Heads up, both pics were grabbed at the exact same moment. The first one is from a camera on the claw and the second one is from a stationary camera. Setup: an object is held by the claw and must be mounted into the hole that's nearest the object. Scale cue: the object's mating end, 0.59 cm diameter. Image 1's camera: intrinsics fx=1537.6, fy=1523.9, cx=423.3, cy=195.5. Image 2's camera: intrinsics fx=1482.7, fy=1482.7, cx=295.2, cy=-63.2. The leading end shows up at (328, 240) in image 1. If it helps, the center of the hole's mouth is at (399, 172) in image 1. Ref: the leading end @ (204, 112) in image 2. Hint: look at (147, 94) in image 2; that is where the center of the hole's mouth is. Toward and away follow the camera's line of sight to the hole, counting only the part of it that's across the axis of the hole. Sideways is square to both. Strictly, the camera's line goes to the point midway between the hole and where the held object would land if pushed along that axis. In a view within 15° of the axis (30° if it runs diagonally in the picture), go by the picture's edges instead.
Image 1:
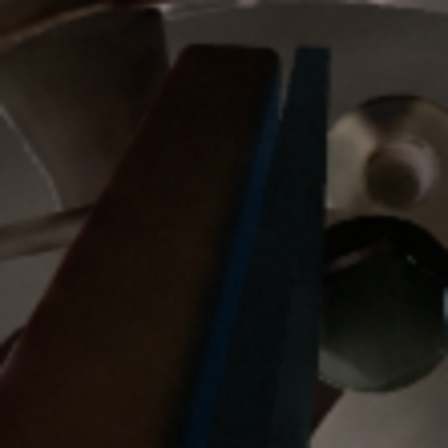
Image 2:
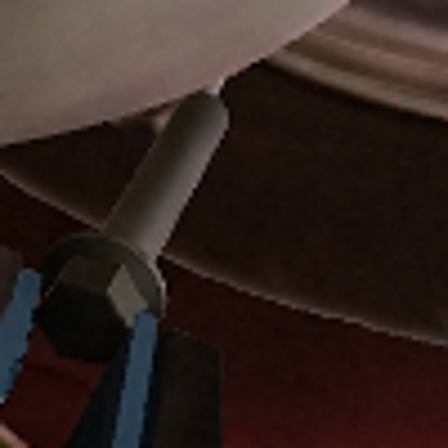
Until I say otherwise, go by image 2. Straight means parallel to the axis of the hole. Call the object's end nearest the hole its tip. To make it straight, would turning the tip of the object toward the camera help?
Yes
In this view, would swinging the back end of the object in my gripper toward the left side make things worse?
Yes
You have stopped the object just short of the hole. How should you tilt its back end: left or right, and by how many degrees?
Right, 5°
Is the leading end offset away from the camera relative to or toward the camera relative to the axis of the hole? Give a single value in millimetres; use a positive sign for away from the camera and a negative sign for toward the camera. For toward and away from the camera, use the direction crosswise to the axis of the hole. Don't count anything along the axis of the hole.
-6.2
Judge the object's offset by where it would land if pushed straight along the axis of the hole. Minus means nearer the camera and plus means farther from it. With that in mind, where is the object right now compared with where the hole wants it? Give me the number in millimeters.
-6.2 mm
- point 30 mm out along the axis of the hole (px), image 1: (416, 140)
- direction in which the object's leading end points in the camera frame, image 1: [-0.15, -0.10, 0.98]
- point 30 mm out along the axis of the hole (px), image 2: (63, 277)
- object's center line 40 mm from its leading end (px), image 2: (80, 326)
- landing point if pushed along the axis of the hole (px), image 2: (216, 80)
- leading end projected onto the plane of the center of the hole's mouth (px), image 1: (329, 242)
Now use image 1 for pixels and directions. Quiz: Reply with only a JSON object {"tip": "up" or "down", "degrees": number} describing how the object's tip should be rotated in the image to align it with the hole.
{"tip": "down", "degrees": 9}
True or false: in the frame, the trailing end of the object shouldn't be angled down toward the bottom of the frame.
True
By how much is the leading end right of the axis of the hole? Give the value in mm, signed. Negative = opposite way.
-6.5
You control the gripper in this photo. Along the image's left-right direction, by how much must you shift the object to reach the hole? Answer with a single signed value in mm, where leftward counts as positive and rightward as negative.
-6.5 mm
